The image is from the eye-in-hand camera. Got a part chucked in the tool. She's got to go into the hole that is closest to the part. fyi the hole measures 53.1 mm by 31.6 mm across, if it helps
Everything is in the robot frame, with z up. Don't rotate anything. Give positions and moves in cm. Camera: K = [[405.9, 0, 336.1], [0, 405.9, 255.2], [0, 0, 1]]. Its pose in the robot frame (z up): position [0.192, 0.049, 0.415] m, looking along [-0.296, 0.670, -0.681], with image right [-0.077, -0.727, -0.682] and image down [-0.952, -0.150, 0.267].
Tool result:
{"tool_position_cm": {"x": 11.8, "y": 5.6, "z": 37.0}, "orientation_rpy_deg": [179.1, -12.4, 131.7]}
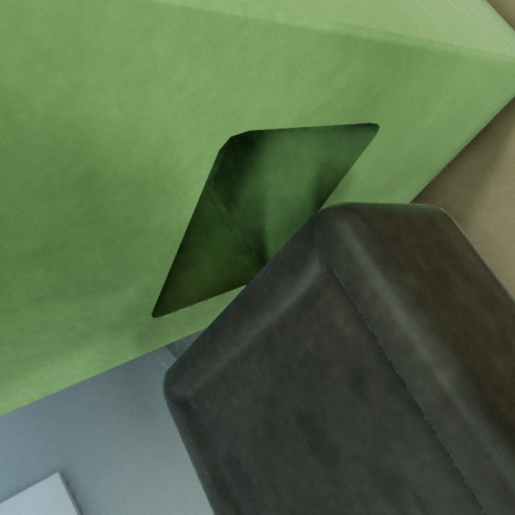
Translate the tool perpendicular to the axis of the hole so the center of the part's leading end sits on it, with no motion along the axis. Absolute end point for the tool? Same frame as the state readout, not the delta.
{"x": 11.5, "y": 5.9, "z": 36.6}
